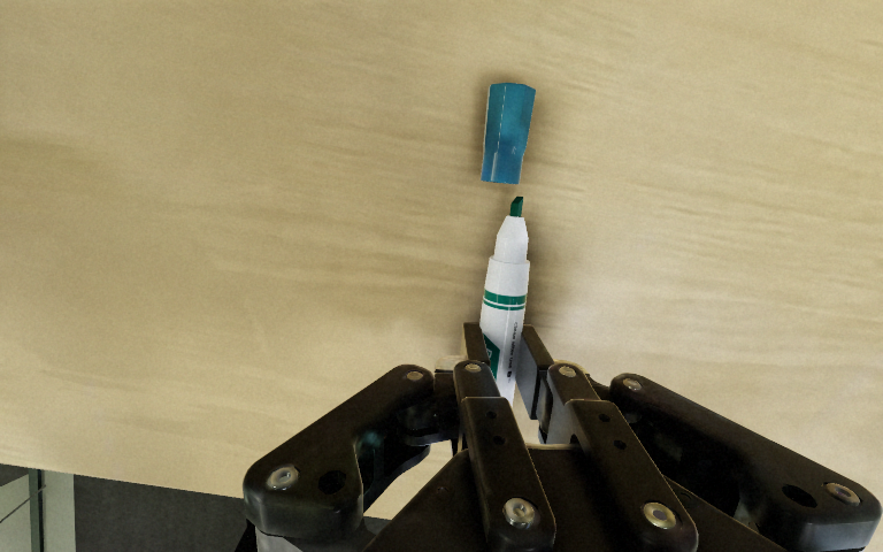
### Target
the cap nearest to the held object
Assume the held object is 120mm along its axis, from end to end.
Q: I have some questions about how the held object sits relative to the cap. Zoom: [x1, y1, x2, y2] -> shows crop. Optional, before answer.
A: [450, 130, 600, 280]
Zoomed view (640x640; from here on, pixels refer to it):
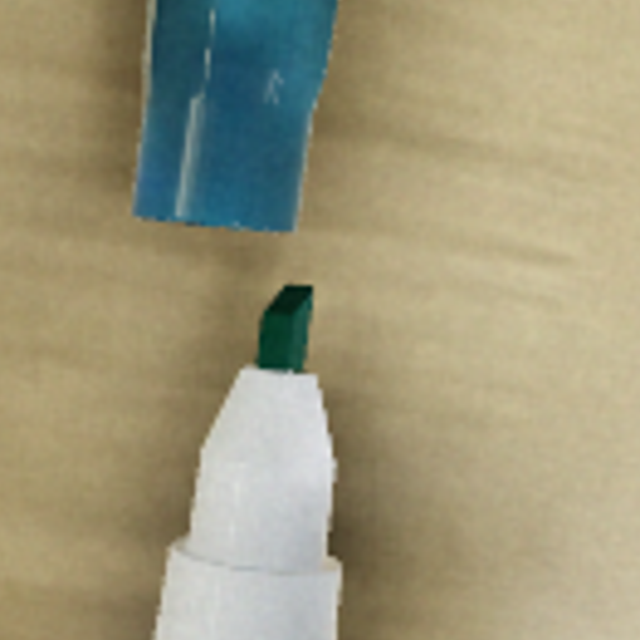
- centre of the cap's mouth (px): [213, 226]
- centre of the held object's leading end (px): [294, 284]
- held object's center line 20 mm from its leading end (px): [265, 505]
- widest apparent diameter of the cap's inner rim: 148 px
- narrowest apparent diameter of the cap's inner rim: 2 px
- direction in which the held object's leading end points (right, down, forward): [0.09, -0.97, -0.25]
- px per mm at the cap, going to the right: 11.4
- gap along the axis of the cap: 4.3 mm
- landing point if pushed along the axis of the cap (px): [301, 235]

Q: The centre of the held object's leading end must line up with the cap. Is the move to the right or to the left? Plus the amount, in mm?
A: 7.8 mm left

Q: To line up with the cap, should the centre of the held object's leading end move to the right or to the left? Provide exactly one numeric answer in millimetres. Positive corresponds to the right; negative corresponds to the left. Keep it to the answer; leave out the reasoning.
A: -7.8
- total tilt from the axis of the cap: 1°
